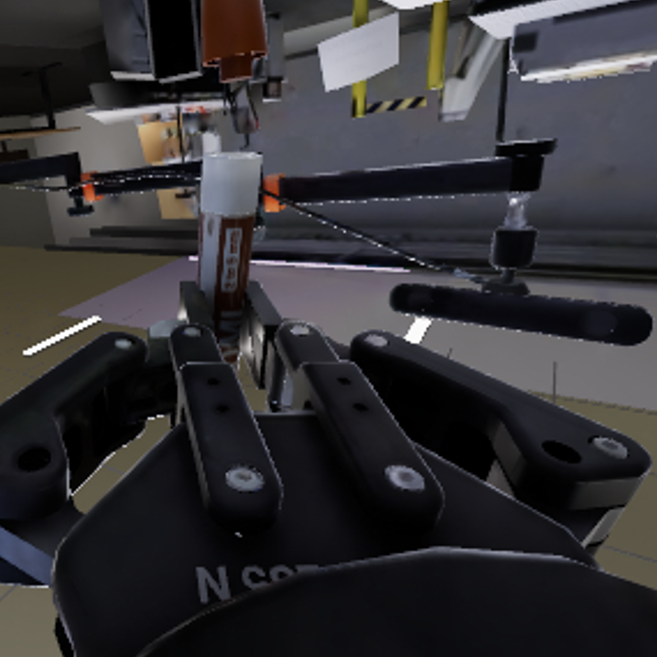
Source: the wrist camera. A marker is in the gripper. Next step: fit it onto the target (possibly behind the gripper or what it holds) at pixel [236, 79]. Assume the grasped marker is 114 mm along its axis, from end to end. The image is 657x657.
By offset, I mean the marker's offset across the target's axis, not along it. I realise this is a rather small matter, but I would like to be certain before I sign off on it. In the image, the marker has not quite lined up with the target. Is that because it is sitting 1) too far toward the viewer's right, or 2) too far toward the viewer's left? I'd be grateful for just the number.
2
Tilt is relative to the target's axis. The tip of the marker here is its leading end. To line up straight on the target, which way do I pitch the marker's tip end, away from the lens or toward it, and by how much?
Away from the lens, 3.2°
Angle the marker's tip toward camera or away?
away
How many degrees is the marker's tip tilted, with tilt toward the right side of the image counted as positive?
9.3°
